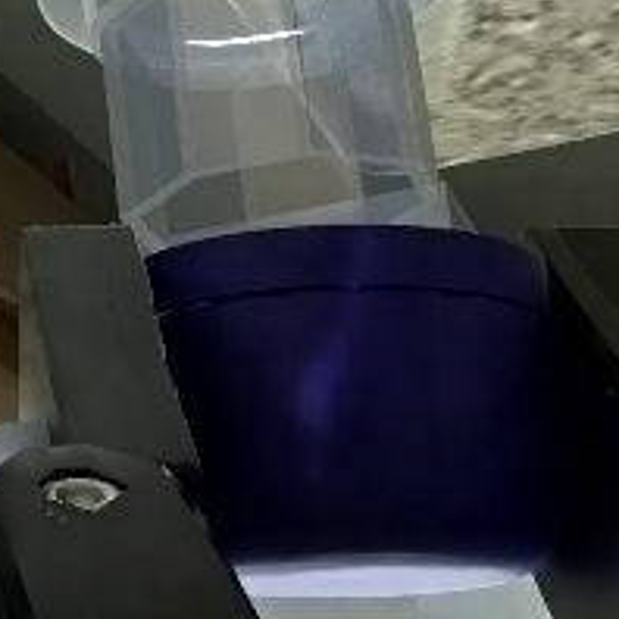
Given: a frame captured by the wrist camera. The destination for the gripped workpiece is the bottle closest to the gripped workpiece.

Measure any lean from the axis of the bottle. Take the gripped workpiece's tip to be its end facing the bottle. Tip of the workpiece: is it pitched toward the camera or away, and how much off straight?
Toward, 5°

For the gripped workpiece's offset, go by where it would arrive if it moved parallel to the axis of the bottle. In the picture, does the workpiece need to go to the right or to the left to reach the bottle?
It needs to go to the left.

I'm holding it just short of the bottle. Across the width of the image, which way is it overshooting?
To the right.

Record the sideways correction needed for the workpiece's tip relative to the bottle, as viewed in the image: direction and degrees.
Left, 5°

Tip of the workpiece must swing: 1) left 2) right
1

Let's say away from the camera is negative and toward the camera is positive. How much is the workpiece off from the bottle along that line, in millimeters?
+7 mm

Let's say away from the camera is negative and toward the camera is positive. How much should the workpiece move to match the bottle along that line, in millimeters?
-7 mm
